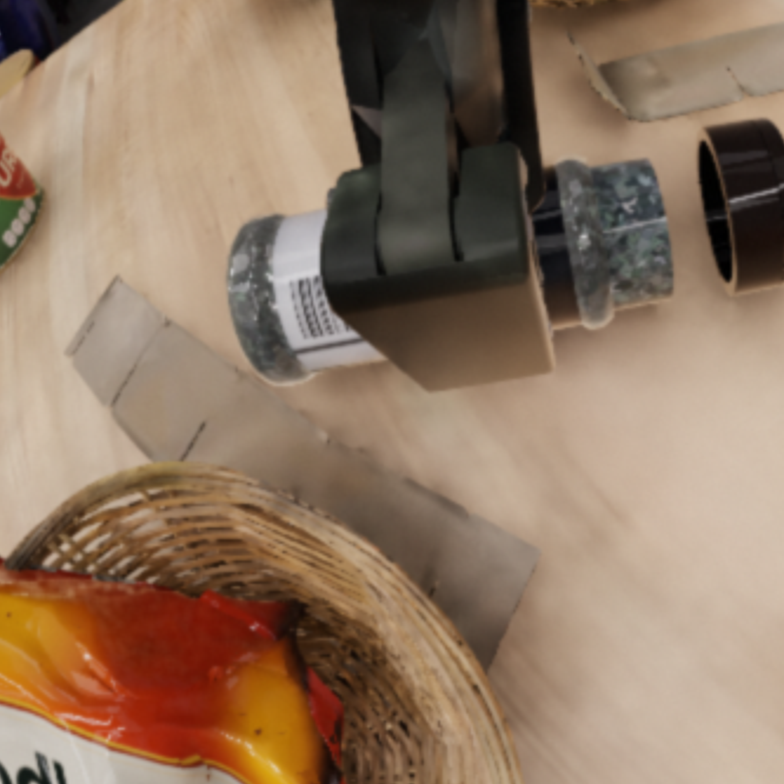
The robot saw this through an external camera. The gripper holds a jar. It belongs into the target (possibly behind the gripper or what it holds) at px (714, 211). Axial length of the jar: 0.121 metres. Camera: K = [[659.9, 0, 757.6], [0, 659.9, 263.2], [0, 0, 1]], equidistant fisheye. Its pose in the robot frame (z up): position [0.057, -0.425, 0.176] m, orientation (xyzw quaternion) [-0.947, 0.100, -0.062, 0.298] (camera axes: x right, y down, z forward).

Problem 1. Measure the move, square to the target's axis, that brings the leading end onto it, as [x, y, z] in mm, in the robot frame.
[-0.1, 1.1, 1.5]
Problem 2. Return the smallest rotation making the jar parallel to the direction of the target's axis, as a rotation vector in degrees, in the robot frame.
[0, -5, -2]
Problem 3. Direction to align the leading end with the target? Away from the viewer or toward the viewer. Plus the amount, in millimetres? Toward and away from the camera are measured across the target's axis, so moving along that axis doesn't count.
Unclear from this view: somewhere between 10.0 mm toward and 9.0 mm away. A closer look or another angle would help.
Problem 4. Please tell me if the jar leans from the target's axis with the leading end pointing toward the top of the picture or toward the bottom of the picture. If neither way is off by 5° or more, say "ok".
ok
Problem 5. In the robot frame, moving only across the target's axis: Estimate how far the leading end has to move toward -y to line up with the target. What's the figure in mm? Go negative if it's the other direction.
-1.1
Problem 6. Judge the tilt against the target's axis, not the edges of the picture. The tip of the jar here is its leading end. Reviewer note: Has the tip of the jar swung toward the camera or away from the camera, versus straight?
The tip has swung 5° away from the camera.
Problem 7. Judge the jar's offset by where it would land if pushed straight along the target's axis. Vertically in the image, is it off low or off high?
Low
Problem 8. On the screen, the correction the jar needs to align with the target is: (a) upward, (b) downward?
(a) upward
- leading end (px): (656, 229)
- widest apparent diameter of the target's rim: 145 px
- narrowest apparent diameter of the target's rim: 22 px
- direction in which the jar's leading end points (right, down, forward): [0.94, -0.18, 0.29]
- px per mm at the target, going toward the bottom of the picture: 3.4
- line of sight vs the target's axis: 81°
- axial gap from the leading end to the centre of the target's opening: 17.5 mm
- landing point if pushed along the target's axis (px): (715, 217)
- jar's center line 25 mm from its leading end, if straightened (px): (570, 245)
